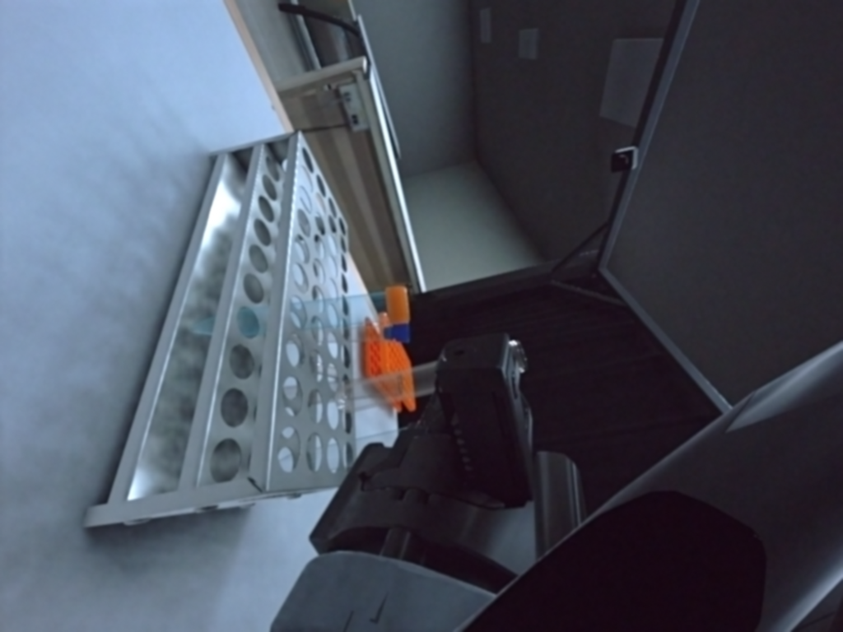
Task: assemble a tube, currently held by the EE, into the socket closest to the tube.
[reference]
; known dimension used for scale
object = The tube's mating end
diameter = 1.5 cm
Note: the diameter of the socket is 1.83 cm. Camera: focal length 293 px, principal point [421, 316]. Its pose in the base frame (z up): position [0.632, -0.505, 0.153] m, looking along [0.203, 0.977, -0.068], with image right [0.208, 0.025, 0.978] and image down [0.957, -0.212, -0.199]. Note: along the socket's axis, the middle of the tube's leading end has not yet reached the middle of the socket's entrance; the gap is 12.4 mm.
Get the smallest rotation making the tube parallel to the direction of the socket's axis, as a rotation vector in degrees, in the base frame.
[-3, 5, 0]
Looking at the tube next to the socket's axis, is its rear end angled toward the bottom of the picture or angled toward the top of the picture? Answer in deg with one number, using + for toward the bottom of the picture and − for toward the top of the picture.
-3
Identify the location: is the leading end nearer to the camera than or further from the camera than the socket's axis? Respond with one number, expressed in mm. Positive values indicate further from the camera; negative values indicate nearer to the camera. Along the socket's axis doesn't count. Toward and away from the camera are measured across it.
-2
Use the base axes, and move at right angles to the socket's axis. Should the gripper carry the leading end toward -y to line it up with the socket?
No
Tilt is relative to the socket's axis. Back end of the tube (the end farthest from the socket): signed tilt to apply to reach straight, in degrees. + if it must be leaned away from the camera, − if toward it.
4°
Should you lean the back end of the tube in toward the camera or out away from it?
away
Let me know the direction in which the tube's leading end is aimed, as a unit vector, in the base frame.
[0.08, 0.05, -1.00]
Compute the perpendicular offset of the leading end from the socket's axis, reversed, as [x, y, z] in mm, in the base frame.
[1.0, 1.4, 0.0]
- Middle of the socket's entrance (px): [316, 405]
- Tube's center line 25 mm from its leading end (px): [380, 390]
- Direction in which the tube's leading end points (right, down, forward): [-0.96, 0.27, 0.13]
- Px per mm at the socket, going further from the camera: 0.9
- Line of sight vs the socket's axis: 64 degrees
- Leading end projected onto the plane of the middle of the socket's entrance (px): [314, 405]
